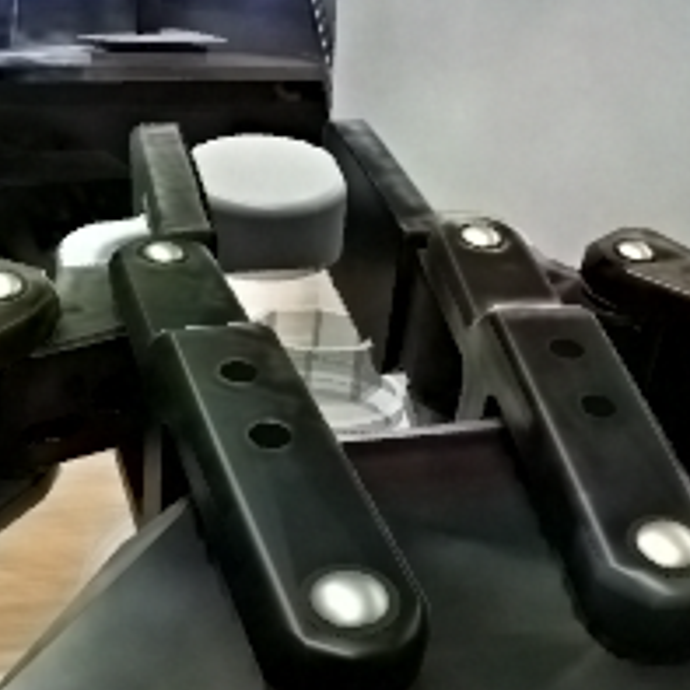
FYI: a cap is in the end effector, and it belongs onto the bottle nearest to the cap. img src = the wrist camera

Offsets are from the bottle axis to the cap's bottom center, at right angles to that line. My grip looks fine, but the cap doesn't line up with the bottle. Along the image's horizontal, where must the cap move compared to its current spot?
To the right of it.

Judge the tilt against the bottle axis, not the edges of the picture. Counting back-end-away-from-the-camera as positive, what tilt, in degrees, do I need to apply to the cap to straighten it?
15 degrees

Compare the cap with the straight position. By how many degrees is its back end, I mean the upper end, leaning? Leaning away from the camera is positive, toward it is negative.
-15°

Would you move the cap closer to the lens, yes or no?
Yes

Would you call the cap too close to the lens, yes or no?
No
